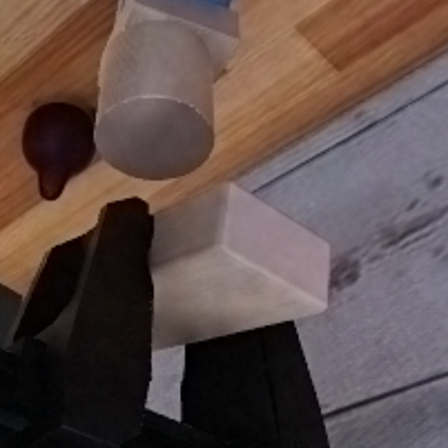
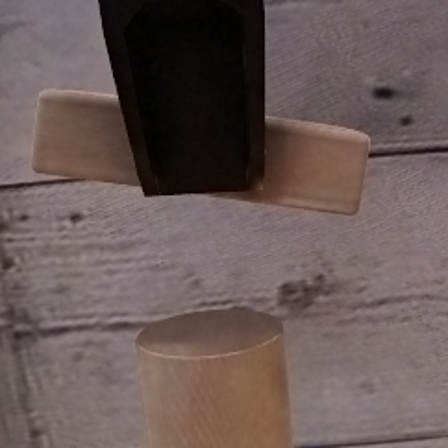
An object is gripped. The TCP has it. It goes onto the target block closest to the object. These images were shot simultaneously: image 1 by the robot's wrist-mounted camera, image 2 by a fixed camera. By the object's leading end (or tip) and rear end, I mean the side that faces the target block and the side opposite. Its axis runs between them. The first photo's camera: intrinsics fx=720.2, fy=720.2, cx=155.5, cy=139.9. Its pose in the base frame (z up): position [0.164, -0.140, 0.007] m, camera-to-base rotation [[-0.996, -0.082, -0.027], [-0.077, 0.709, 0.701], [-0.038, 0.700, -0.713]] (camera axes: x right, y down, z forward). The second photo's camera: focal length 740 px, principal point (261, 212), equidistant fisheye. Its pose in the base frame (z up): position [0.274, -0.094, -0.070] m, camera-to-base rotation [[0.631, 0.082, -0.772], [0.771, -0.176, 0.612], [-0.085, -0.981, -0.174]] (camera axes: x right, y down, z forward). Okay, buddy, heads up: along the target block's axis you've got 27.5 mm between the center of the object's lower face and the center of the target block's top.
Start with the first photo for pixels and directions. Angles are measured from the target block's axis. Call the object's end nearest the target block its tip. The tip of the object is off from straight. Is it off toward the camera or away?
toward
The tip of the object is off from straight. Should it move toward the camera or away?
away
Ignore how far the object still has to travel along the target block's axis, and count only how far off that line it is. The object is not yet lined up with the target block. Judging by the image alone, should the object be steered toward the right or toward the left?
Toward the left
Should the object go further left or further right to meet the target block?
left
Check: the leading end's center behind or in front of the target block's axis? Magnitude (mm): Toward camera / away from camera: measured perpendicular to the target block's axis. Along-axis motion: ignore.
behind, 5.5 mm
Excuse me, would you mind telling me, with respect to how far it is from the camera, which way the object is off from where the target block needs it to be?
Too far from the camera
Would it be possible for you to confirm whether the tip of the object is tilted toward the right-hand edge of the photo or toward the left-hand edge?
It is tilted toward the right-hand edge.
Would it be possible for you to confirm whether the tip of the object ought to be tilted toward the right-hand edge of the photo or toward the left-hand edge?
It ought to be tilted toward the left-hand edge.
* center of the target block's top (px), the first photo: (154, 141)
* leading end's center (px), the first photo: (179, 248)
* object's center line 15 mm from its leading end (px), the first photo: (168, 312)
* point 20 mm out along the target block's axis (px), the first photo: (150, 204)
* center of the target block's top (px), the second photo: (209, 330)
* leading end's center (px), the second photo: (195, 185)
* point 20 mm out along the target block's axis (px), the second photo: (198, 230)
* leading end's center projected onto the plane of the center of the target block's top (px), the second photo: (209, 316)
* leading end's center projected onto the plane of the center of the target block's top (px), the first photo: (181, 158)
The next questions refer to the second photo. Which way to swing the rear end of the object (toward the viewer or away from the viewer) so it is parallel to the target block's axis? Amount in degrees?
toward, 0.1°
